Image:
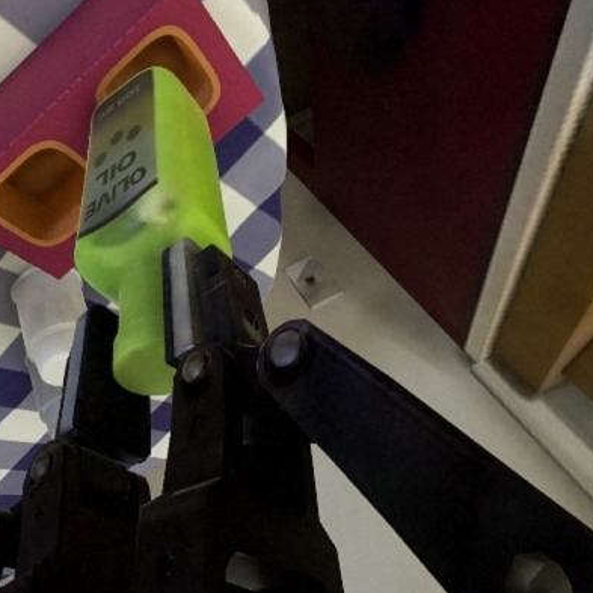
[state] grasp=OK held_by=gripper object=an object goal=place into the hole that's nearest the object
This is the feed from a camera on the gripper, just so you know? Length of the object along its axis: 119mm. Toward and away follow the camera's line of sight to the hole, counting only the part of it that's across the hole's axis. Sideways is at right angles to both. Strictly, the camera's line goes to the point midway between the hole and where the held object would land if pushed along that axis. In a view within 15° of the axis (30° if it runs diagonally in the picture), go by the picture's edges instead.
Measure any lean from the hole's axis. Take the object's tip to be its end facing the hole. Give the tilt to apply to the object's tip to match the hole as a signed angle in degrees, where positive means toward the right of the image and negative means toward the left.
-13°
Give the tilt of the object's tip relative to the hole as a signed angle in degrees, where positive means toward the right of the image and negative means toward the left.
+13°
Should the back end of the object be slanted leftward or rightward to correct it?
It should be slanted rightward.
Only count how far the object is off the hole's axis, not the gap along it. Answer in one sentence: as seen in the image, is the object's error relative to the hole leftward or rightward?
Its error is leftward.
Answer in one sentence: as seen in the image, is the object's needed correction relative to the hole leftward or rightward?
Its needed correction is rightward.
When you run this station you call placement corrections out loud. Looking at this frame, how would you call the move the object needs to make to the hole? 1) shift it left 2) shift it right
2
